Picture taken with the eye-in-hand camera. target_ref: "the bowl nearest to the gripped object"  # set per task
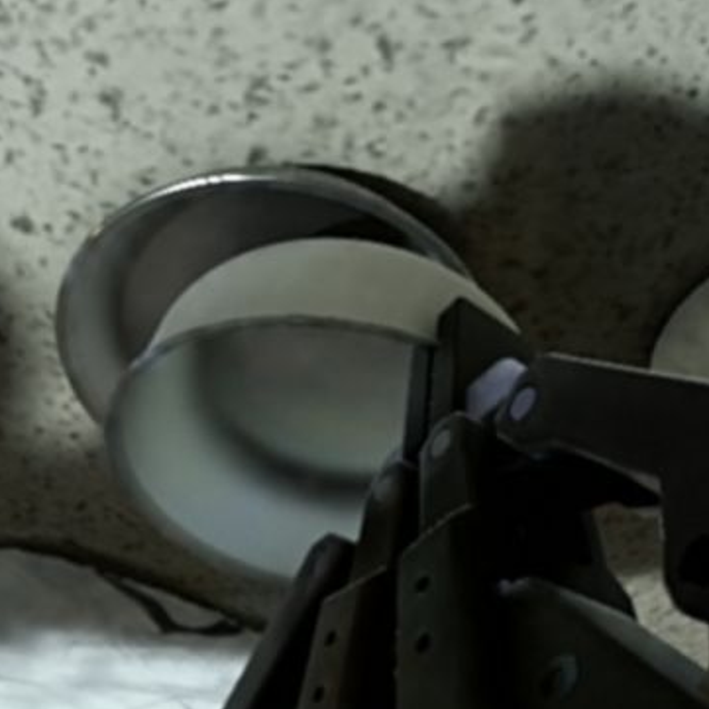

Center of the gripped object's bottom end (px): [348, 372]
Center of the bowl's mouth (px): [270, 372]
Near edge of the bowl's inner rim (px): [273, 186]
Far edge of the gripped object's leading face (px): [340, 471]
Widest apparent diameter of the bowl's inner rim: 419 px
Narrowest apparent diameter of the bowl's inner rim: 310 px
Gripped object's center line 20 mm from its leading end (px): [340, 426]
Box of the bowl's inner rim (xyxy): [64, 186, 482, 501]
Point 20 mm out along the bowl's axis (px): [265, 421]
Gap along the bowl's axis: 12.1 mm
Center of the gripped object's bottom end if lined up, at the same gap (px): [267, 401]
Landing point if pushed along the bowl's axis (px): [347, 344]
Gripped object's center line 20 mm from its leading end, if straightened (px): [349, 425]
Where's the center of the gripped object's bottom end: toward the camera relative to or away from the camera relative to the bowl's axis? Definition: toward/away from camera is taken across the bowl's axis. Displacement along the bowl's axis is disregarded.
Toward
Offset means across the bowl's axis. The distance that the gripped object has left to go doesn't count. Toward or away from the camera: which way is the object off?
Toward the camera
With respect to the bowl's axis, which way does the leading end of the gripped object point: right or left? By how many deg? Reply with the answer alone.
7° right
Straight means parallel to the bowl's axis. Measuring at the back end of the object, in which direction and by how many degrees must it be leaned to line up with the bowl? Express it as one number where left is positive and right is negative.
-7°
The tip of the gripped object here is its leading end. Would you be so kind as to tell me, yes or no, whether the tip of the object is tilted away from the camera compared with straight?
No
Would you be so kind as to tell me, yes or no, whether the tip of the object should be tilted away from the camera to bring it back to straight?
Yes
